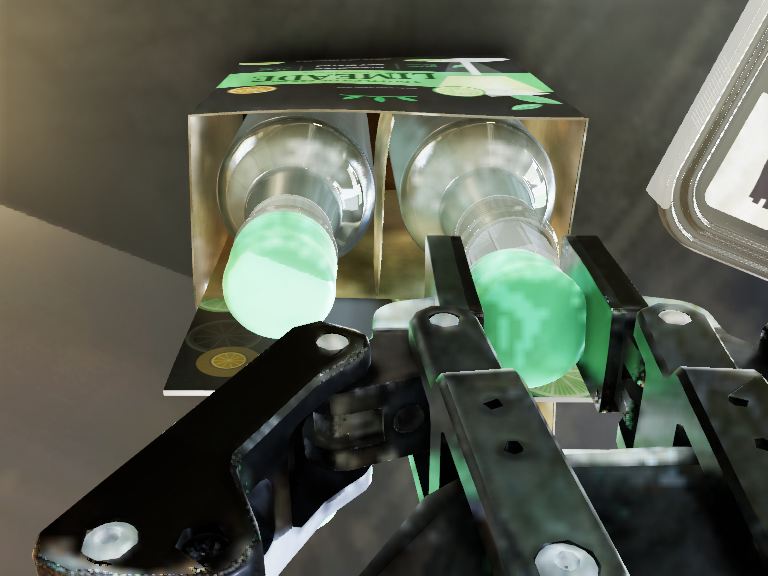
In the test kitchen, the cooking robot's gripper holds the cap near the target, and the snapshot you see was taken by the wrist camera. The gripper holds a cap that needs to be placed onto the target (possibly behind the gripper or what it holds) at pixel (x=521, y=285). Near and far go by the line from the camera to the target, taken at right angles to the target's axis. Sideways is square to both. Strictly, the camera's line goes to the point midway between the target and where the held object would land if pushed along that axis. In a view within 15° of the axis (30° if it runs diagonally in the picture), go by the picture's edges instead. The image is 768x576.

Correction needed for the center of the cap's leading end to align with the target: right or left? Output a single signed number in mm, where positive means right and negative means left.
4.1
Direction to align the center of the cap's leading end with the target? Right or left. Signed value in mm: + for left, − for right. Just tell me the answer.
-4.1
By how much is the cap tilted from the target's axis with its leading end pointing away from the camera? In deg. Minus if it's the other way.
10
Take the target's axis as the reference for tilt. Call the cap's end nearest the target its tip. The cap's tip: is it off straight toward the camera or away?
Away, by 10°.
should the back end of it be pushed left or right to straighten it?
left
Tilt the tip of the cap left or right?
Right
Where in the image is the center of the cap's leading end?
(510, 305)
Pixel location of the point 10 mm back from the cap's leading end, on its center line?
(519, 317)
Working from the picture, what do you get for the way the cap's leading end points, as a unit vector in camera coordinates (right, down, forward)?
[-0.04, -0.23, 0.97]
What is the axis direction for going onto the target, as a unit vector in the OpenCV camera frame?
[-0.04, -0.42, 0.91]
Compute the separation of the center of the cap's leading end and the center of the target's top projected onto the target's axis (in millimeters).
9.9
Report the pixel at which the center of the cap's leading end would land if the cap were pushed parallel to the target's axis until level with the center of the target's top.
(502, 286)
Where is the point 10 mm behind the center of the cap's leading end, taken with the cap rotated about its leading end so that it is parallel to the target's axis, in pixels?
(519, 326)
